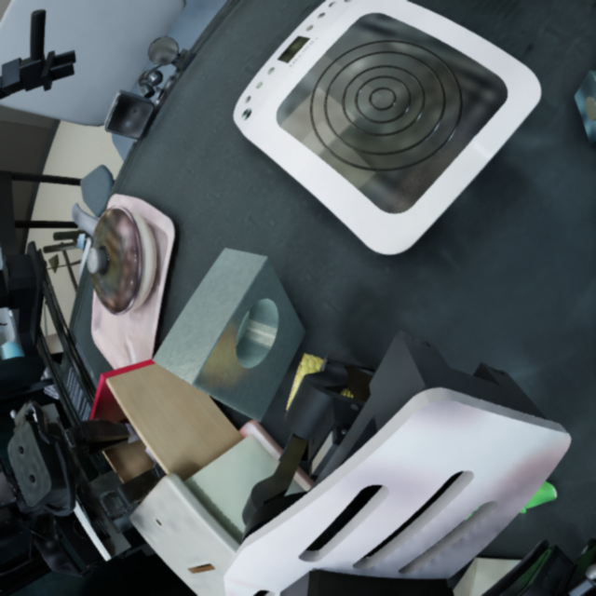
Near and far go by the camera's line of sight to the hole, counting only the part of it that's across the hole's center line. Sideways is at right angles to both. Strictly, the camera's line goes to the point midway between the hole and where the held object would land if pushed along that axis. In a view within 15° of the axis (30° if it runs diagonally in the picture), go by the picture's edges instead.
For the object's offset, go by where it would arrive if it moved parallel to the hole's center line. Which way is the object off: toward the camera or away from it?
Away from the camera, 11.3 mm.
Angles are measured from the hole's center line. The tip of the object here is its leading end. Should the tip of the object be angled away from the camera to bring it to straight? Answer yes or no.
yes
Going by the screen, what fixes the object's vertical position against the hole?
Bring it higher
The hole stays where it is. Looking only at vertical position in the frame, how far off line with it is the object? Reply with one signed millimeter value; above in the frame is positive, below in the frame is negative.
-19.9 mm
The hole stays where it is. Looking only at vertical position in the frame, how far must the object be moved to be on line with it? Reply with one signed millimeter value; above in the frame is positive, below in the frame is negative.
+19.9 mm
